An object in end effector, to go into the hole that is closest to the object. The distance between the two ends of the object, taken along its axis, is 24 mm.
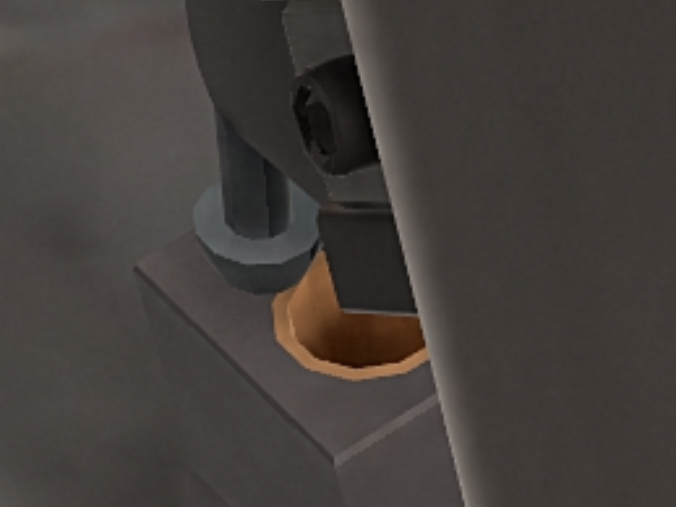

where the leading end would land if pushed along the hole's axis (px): [283, 341]
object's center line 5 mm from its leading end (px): [257, 202]
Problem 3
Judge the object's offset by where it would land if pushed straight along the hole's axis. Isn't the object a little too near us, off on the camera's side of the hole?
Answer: Yes
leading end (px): [263, 267]
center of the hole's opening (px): [370, 307]
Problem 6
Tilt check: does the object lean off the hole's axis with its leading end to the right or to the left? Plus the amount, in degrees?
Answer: left, 7.2°
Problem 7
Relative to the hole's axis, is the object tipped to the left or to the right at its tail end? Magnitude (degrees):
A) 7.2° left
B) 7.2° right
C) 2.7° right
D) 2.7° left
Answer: B
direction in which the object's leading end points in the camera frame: [0.00, 0.69, 0.73]
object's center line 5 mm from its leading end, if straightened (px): [245, 203]
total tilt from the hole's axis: 7.3°
